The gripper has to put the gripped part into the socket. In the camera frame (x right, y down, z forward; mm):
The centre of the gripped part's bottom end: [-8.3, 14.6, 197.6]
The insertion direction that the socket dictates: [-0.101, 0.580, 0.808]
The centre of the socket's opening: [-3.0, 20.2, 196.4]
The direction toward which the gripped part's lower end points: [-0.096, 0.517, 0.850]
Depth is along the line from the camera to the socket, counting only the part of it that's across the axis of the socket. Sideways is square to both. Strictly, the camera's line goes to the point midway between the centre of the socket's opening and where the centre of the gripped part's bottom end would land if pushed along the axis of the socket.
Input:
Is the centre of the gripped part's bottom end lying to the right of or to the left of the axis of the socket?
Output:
left
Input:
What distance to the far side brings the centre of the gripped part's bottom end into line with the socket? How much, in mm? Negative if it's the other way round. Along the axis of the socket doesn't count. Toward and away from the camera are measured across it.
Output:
-4.5
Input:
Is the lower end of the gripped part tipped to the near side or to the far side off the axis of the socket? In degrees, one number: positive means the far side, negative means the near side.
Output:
4
